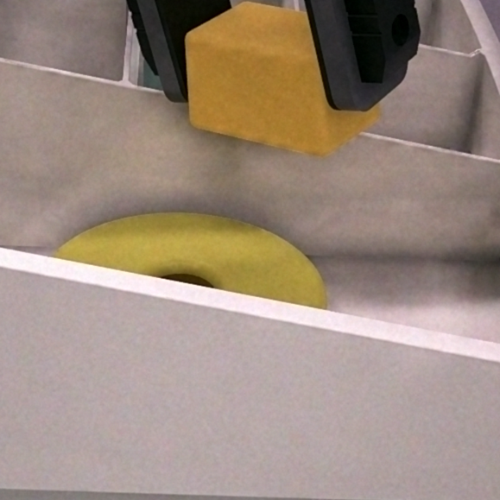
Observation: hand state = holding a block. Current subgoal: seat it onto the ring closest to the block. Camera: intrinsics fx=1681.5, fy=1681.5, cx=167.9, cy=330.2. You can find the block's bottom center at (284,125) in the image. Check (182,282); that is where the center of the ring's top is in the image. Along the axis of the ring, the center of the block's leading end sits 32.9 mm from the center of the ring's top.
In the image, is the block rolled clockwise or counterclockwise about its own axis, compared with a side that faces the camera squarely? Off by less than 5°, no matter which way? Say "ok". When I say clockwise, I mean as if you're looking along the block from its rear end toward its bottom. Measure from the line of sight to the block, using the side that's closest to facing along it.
Clockwise
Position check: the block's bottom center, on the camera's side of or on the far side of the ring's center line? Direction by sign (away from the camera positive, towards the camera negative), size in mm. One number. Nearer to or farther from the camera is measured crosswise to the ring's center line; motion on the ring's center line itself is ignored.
15.4
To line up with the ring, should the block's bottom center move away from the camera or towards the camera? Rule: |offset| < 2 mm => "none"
Towards
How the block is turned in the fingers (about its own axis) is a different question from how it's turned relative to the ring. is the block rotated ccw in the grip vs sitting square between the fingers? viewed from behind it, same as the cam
yes
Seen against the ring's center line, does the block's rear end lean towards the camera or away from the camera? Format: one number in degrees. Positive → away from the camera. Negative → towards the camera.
4.1
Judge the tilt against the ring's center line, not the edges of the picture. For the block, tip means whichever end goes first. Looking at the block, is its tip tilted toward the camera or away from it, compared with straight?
toward
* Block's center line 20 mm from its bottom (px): (282,38)
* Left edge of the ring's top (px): (39,274)
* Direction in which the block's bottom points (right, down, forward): [0.06, 0.86, 0.51]
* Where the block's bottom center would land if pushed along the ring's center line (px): (275,251)
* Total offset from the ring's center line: 25.8 mm
